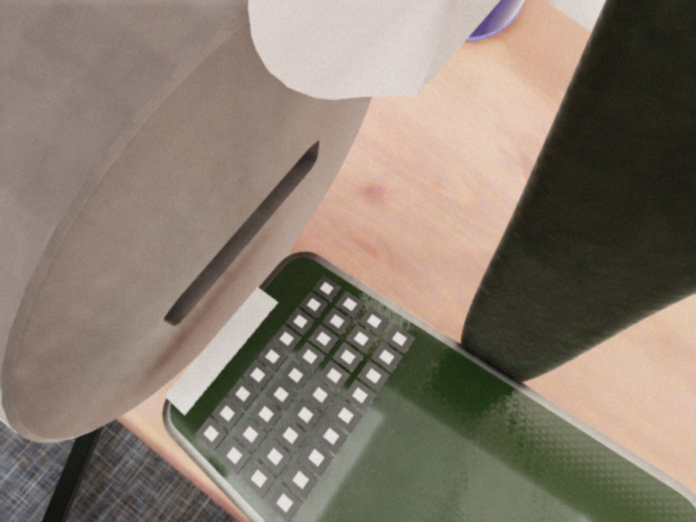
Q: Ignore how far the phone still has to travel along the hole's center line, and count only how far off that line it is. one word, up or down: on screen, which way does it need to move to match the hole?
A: up
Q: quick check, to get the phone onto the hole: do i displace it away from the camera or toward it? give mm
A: toward the camera, 9.7 mm
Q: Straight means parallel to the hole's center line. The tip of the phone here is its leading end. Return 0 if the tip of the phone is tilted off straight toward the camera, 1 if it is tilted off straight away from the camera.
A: 1
